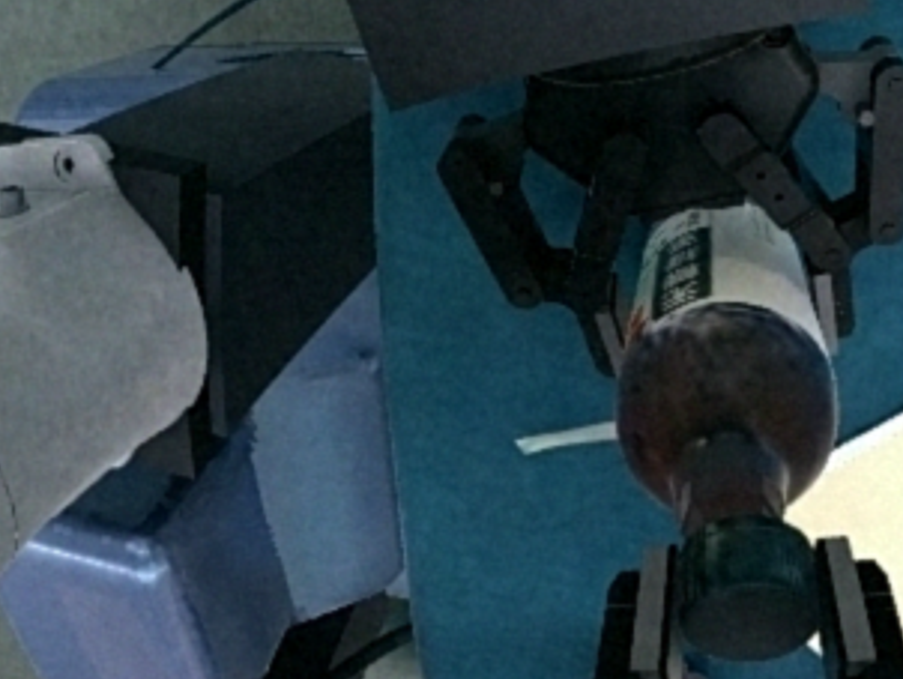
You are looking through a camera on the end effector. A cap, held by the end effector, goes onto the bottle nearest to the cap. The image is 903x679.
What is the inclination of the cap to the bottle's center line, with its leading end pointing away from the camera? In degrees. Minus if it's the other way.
-10.5
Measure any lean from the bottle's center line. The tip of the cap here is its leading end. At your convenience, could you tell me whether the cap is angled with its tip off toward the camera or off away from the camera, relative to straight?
Toward
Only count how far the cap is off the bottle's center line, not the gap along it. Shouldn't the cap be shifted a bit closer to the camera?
No
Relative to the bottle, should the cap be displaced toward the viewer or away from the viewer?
Away from the viewer
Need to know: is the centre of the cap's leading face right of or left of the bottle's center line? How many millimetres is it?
3.3 mm right
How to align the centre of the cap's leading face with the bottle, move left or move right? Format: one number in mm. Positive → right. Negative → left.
-3.3
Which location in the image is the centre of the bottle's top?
[730, 528]
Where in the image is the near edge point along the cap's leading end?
[744, 513]
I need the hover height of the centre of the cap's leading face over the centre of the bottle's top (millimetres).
15.3
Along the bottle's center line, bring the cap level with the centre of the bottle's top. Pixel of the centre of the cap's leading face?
[743, 515]
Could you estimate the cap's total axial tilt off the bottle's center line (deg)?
10.5
